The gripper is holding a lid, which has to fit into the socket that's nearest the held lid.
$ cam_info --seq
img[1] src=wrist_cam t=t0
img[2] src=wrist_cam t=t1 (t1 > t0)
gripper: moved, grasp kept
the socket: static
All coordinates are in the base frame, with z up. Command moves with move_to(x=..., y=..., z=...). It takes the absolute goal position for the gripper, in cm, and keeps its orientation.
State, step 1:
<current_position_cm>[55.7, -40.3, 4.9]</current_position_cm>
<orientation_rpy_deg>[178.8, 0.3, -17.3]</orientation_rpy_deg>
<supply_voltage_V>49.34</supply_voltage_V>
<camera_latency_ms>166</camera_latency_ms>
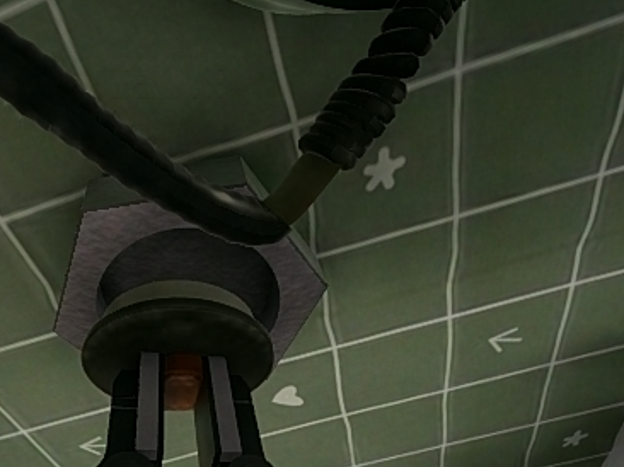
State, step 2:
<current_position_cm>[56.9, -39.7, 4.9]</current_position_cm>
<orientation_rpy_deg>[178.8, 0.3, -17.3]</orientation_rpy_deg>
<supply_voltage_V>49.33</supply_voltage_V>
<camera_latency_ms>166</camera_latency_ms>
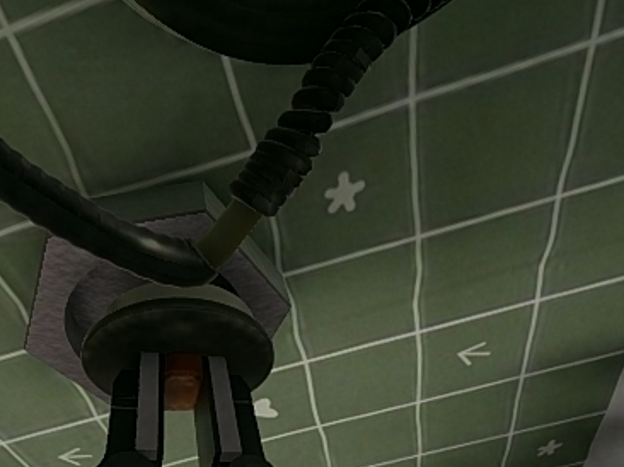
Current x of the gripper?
56.9
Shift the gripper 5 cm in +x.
move_to(x=61.9, y=-39.7, z=4.9)
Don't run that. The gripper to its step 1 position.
move_to(x=55.7, y=-40.3, z=4.9)
